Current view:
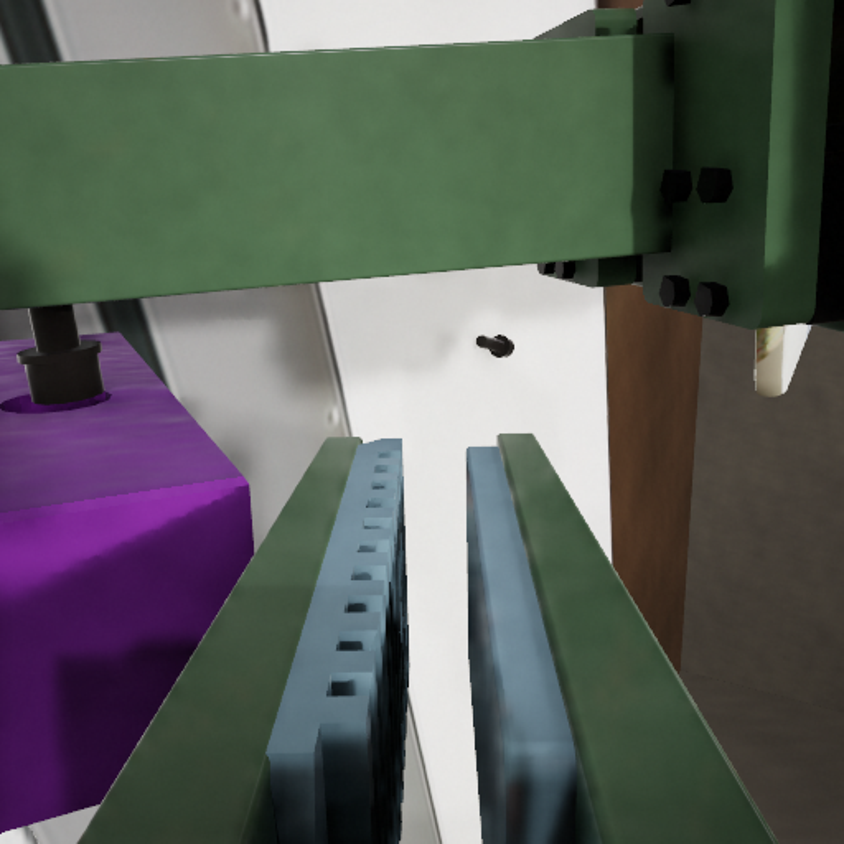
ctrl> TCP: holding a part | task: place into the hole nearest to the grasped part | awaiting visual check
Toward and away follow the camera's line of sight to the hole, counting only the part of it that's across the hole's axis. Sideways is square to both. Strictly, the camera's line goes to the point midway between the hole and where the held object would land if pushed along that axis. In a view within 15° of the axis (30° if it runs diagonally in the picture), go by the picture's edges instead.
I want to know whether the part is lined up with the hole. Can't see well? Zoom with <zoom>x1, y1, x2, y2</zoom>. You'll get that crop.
<zoom>0, 270, 200, 470</zoom>
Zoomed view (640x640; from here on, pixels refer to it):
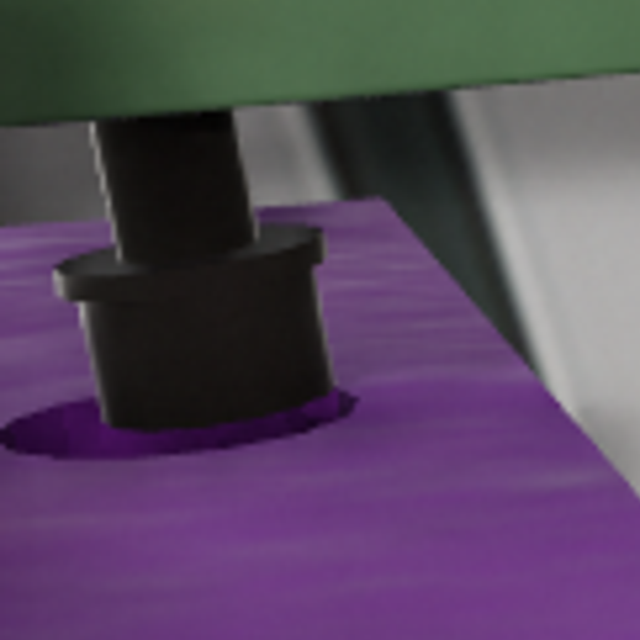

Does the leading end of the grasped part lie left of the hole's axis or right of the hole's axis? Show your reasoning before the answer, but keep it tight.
Leading end at [221, 402], hole at [180, 417]
Gap along the axis ≈ 0.5 mm
Pushed straight in, it lands at [223, 415]
Its miss has a component of 43.1 px right
Scale that way ≈ 28.27 px/mm
Offset = 43.1 / 28.27 = 1.5 mm
So: Right

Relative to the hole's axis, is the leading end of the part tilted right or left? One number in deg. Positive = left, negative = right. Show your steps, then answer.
Leading end at [221, 402]
10 mm back along its center line: [168, 144]
If it were straight, that would be at [188, 142]
The difference has a component of 20.7 px left
At about 29.02 px/mm, that's 20.7 / 29.02 = 0.7 mm
Its tail end leans asin(0.7 / 10) = 4° that way, so its leading end points right
So: -4

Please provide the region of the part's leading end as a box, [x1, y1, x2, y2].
[106, 375, 334, 431]

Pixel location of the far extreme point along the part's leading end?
[218, 382]

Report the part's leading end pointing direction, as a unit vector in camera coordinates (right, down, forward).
[0.09, 0.96, 0.28]
